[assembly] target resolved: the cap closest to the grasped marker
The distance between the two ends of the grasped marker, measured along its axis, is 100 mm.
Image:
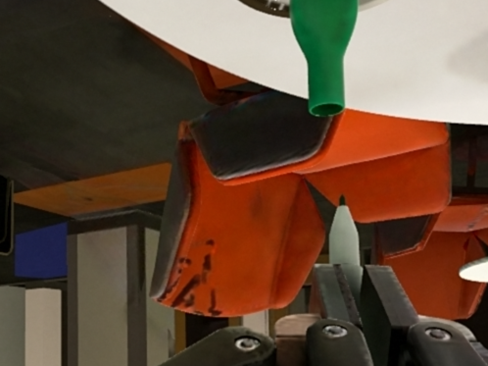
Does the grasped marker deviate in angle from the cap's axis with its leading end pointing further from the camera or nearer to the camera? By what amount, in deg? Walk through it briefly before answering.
If it were straight, the grasped marker would be seen about 76° from end-on
It's seen about 62° from end-on
Its back end leans 76 - 62 = 14° nearer to the camera, so its leading end points further from the camera
So: 14° further

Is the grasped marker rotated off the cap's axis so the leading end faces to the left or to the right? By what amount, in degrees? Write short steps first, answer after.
Leading end at (342,192)
20 mm back along its center line: (344,254)
If it were straight, that would be at (344,258)
The difference has a component of 0.2 px to the left
At about 3.47 px/mm, that's 0.2 / 3.47 = 0.1 mm
Its back end leans asin(0.1 / 20) = 0° that way
So: 0°

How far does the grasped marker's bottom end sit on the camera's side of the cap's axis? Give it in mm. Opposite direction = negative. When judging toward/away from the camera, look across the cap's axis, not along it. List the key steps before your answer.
Leading end at (342,192), cap at (326,109)
Gap along the axis ≈ 24.1 mm
Pushed straight in, it lands at (339,115)
Its miss has a component of 6.7 px further from the camera
Scale that way ≈ 1.25 px/mm
Offset = 6.7 / 1.25 = 5.4 mm
So: -5.4

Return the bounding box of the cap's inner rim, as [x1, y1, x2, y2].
[311, 103, 342, 115]

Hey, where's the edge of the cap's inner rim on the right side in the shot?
(343,108)

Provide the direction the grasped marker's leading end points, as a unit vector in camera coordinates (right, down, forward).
[0.03, -0.95, 0.32]
